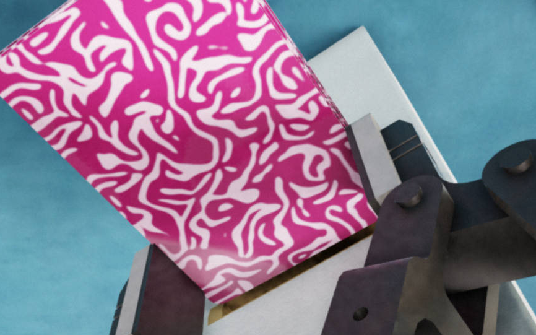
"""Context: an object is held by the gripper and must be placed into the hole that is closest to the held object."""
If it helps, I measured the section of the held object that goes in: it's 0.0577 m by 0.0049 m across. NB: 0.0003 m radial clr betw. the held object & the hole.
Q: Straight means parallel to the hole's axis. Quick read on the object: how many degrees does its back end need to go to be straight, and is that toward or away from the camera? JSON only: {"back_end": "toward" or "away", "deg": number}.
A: {"back_end": "away", "deg": 4}
